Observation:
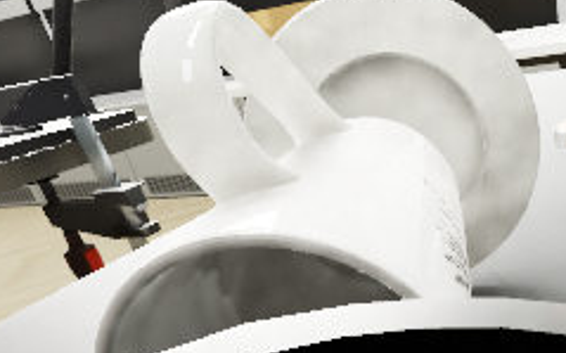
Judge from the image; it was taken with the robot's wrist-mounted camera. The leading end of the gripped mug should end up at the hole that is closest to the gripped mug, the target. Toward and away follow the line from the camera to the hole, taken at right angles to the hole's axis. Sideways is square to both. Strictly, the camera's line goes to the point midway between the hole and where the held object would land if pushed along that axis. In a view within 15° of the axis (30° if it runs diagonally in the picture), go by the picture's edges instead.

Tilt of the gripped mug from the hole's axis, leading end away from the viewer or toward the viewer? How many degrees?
toward, 4.0°

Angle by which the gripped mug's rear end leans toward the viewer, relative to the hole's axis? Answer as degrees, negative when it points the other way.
-4.0

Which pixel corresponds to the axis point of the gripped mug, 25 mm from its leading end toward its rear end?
(365, 228)

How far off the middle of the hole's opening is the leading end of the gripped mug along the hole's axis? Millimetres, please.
Hard to tell from nearly end-on: probably 0 to 22 mm. A side view would settle it.

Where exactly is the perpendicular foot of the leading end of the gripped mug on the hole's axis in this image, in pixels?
(391, 161)

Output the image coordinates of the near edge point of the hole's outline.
(430, 62)

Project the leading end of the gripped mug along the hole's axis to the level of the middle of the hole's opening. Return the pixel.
(379, 194)

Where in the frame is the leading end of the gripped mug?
(375, 204)

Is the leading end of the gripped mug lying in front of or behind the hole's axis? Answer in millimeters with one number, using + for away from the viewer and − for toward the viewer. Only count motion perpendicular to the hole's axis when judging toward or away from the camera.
18.5

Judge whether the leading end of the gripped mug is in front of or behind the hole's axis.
behind

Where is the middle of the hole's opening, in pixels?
(394, 153)

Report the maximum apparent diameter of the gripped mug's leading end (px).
174 px

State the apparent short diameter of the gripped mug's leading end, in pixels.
157 px

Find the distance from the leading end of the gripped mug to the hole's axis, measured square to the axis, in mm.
18.5 mm

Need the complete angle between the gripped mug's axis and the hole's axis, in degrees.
4.0°
